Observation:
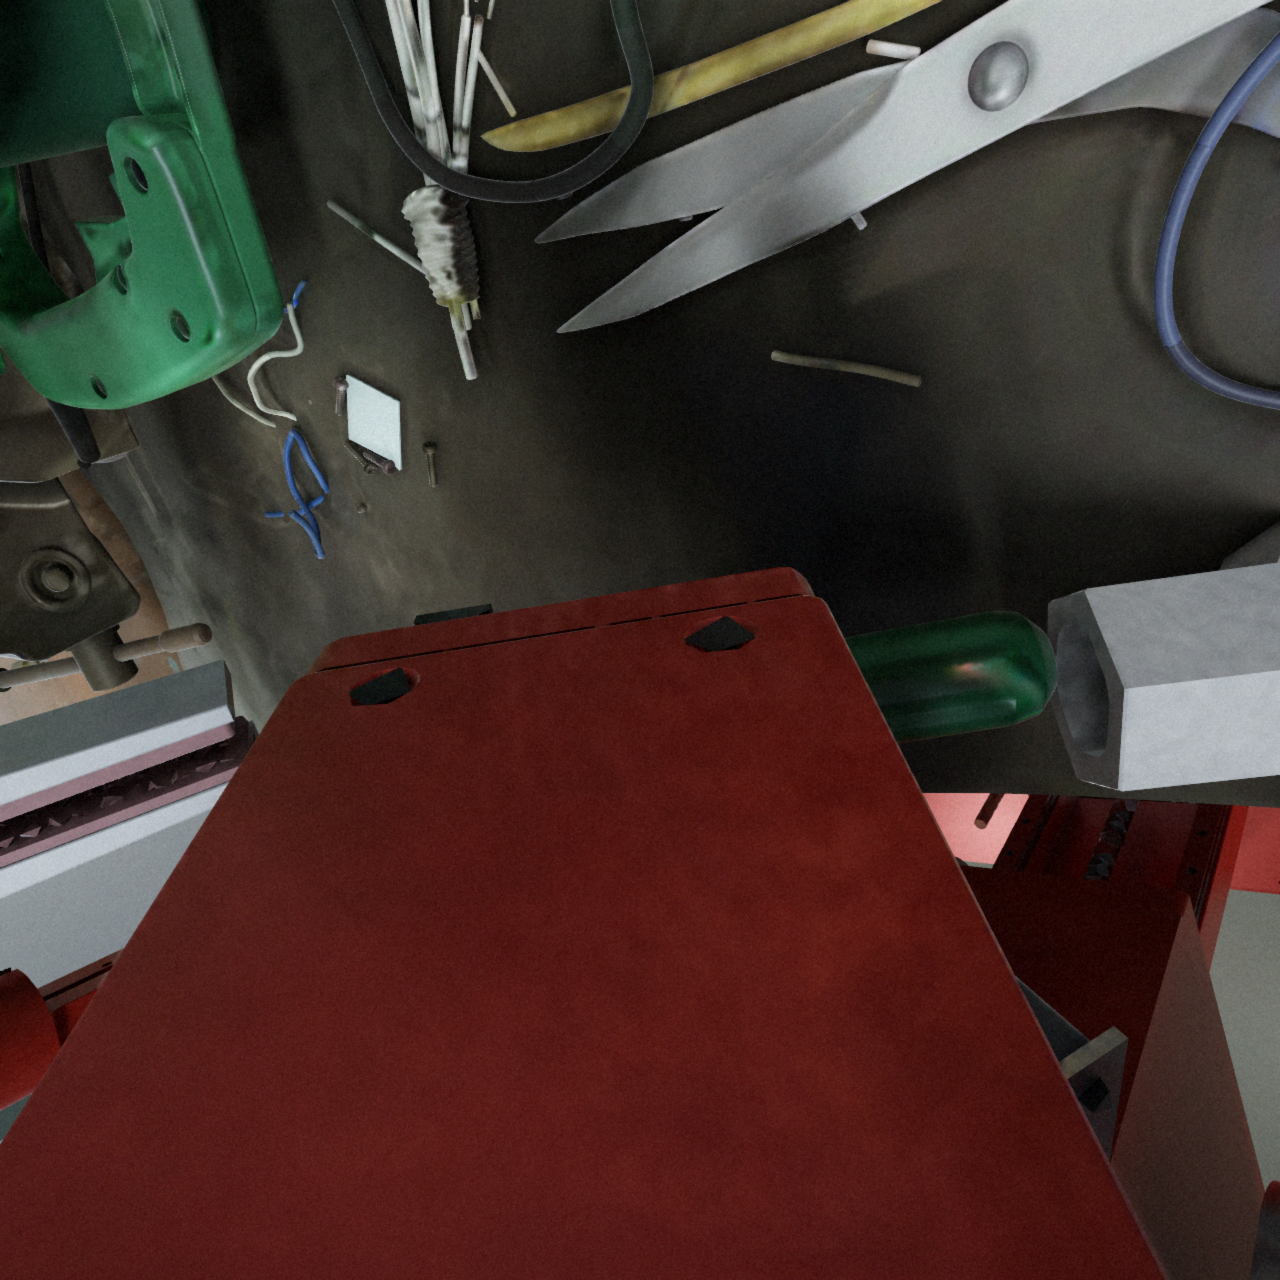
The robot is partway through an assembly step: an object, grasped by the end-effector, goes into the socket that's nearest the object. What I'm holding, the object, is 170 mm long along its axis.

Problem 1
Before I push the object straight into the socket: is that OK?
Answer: Not yet. Tilt the object's tail end 2° toward the top of the picture and 4° further from the camera, pivoting on its leading end. Shift the object 7.4 mm toward the bottom of the picture and 4.3 mm nearer to the camera. Then guide it straight in.
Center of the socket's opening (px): (1080,689)
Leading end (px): (1048,660)
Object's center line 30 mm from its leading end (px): (914,681)
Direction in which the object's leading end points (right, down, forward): [0.98, -0.17, -0.07]
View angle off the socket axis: 72°
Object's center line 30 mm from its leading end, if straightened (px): (912,677)
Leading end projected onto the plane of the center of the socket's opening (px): (1068,657)
